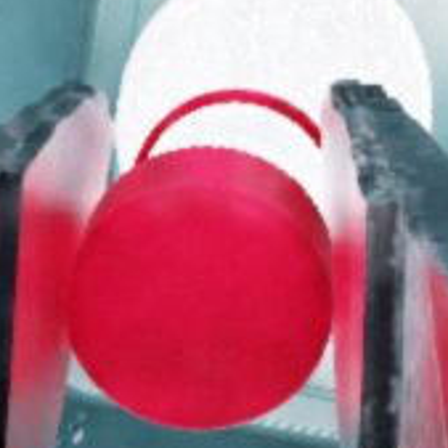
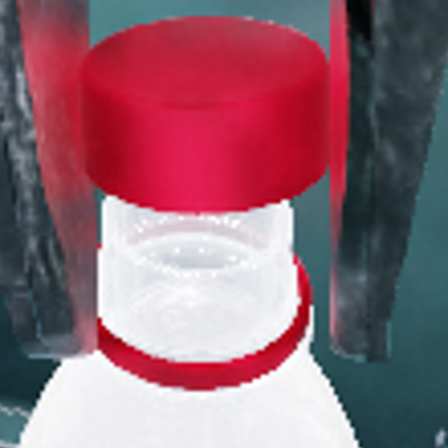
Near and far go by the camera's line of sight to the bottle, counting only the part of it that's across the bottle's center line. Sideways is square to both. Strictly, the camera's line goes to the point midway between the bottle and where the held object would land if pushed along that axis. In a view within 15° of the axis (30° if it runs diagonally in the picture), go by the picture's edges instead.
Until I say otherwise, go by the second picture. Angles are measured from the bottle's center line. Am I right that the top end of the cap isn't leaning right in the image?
Yes
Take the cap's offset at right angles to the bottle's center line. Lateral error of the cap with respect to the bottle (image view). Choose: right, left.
Right
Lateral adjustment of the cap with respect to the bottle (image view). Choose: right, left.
Left
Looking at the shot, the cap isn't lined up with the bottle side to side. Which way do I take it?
Left
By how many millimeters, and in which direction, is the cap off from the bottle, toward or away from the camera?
3 mm away from the camera
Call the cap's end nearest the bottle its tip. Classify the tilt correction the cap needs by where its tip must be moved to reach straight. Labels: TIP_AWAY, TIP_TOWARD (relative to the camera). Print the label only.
TIP_AWAY
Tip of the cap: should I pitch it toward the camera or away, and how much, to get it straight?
Away, 9°
